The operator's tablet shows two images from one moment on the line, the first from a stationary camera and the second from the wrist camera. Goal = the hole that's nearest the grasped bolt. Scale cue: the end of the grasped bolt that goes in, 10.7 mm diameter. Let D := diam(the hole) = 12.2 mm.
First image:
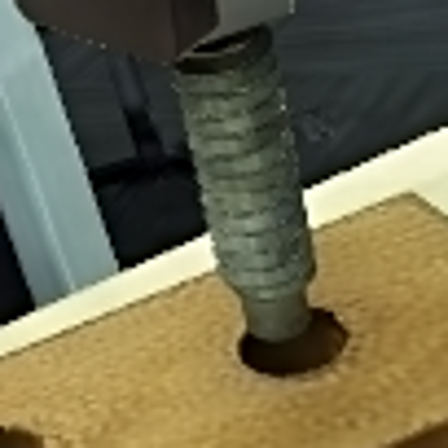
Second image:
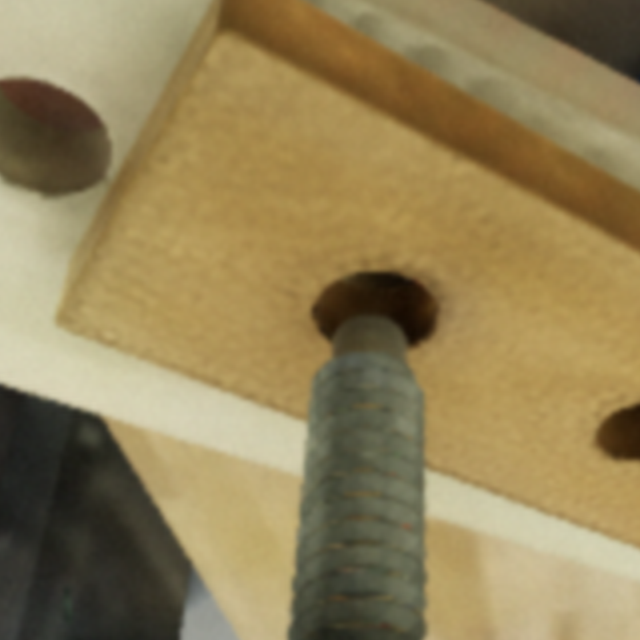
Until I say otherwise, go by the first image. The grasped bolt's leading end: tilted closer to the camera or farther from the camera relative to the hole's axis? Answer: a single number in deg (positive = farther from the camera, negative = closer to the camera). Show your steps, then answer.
Leading end at (278, 322)
30 mm back along its center line: (230, 96)
If it were straight, that would be at (205, 91)
The difference has a component of 9.7 px closer to the camera
At about 3.63 px/mm, that's 9.7 / 3.63 = 2.7 mm
Its rear end leans asin(2.7 / 30) = 5° that way, so its leading end points farther from the camera
Answer: +5

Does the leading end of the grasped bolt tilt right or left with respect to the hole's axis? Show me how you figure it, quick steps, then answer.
Leading end at (278, 322)
30 mm back along its center line: (230, 96)
If it were straight, that would be at (205, 91)
The difference has a component of 22.2 px right
At about 9.45 px/mm, that's 22.2 / 9.45 = 2.3 mm
Its rear end leans asin(2.3 / 30) = 4° that way, so its leading end points left
Answer: Left

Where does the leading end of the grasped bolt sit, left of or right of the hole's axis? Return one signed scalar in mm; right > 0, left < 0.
-0.9

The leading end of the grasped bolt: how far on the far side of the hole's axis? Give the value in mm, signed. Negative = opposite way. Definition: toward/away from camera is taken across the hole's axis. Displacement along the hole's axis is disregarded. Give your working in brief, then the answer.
The first image: leading end at (278, 322), hole at (291, 340)
The second image: leading end at (369, 339), hole at (377, 315)
Let g be the gap along the axis, d the offset away from the first image's camera, and s the offset to the right in the first image
s ≈ -0.9 mm
In the first image it looks 2.2 mm out along the axis: 0.83 g + 0.56 d = 2.2
In the second image it looks -0.6 mm across the axis (right is positive): -0.71 d - 0.7 s = -0.6
Solving: g = 1.5 mm, d = 1.7 mm
Answer: +1.7
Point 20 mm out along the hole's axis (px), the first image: (244, 188)
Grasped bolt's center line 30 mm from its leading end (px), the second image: (359, 595)
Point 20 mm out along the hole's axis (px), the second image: (368, 487)
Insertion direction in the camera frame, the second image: [0.05, -0.83, 0.56]
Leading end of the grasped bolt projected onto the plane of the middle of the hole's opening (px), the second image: (370, 327)
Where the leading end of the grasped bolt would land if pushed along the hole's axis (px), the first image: (281, 333)

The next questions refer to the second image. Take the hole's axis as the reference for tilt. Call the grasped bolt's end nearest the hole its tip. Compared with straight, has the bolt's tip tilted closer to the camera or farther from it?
Farther from the camera.

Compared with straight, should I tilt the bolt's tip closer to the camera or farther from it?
Closer to the camera.
